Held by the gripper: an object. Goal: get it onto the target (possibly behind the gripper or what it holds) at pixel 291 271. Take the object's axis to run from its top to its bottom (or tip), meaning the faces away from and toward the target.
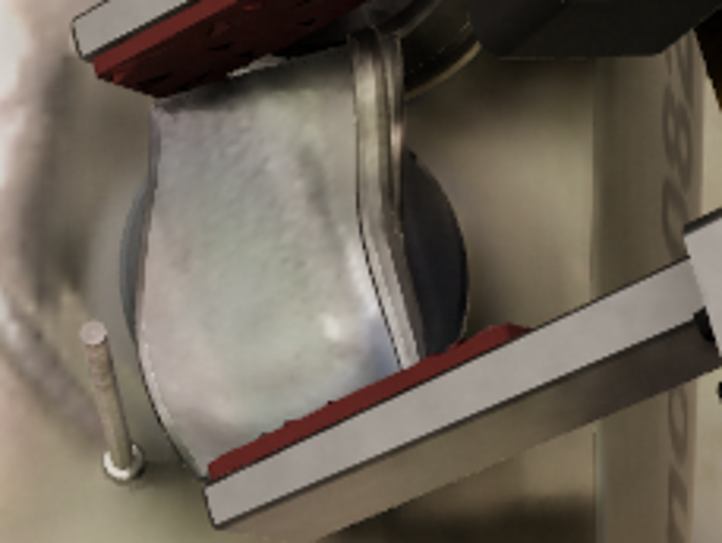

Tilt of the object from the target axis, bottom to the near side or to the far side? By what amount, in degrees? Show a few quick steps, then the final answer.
If it were straight, the object would be seen about 19° from end-on
It's seen about 19° from end-on
Its top leans 19 - 19 = 0°
Final answer: 0°

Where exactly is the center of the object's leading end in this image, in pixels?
(274, 263)

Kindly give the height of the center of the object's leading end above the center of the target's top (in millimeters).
4.8

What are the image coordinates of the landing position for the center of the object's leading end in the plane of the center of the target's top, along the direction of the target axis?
(276, 277)

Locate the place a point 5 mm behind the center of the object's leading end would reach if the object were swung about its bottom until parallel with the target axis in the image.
(272, 249)
